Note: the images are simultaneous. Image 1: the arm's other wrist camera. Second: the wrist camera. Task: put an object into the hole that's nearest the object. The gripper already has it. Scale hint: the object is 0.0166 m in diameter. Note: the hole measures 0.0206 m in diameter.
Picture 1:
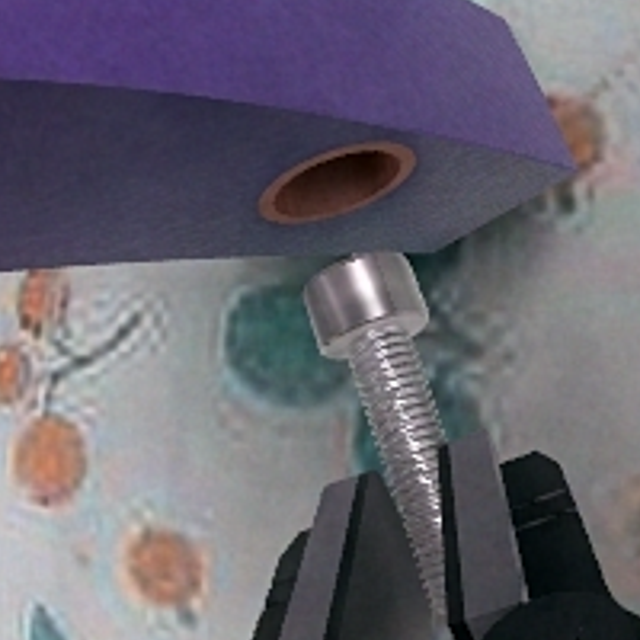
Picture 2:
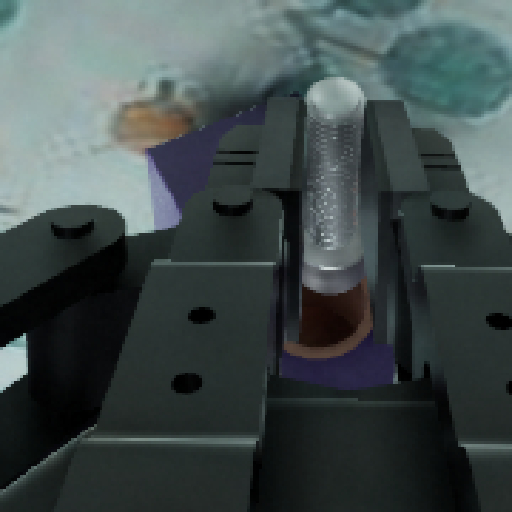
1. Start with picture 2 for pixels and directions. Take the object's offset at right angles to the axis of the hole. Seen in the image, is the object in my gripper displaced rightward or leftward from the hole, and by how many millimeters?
Rightward, 2 mm

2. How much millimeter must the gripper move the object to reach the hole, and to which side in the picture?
2 mm to the left

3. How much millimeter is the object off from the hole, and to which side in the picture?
2 mm to the right

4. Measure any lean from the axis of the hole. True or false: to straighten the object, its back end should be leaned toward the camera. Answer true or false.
false

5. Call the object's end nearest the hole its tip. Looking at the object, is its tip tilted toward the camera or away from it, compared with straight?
away

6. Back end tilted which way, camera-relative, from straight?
Toward the camera.
